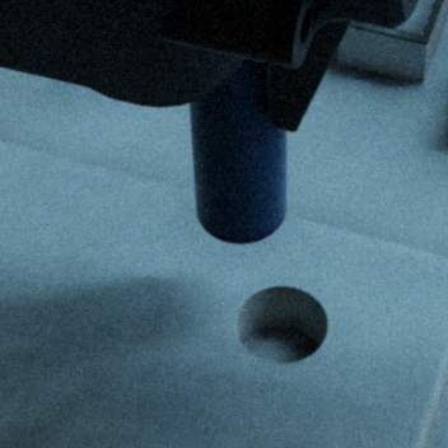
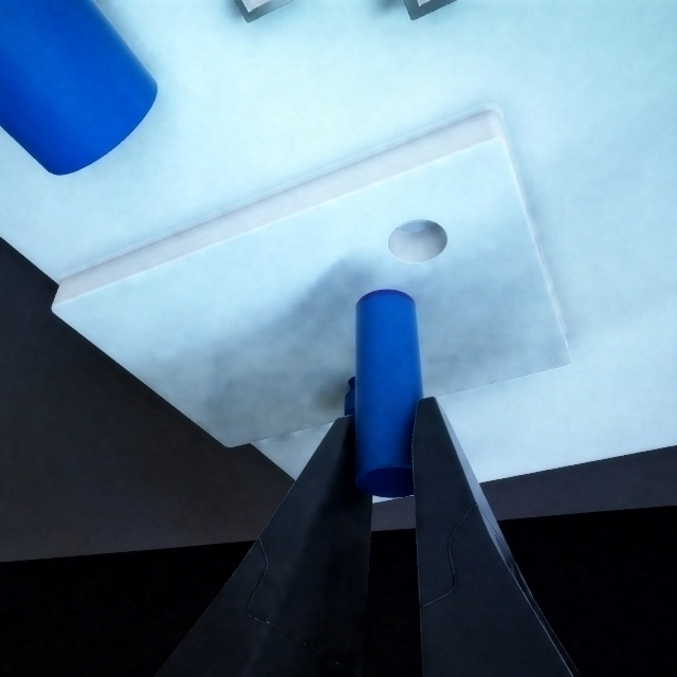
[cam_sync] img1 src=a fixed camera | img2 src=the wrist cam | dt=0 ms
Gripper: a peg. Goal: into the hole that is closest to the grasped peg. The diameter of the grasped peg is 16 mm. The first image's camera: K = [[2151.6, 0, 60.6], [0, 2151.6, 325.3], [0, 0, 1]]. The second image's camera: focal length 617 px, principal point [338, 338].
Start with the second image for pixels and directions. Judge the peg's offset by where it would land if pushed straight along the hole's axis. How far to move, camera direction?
2 mm away from the camera.

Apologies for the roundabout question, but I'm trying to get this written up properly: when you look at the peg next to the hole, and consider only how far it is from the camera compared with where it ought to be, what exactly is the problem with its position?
It's too close to the camera

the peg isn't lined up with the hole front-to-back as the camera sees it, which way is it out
forward, toward the camera

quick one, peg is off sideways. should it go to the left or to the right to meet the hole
to the right

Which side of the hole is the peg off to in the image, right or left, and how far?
Left, 10 mm
